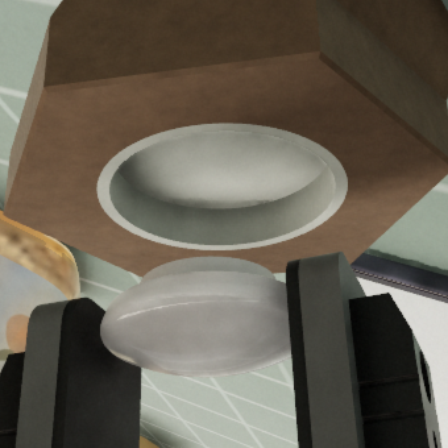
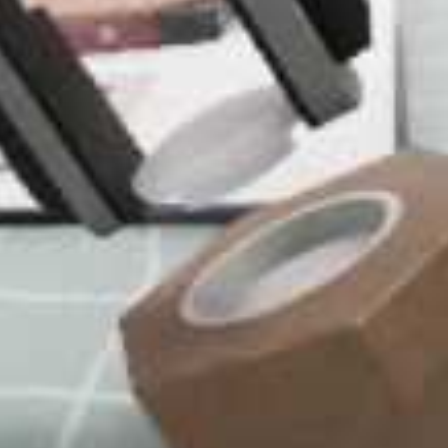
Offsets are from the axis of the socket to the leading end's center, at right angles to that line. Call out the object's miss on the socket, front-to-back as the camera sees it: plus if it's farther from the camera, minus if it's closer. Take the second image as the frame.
-2.7 mm

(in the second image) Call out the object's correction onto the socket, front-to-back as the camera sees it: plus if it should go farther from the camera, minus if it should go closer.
+2.7 mm

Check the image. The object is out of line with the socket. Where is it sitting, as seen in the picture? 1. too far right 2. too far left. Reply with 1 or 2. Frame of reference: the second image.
1
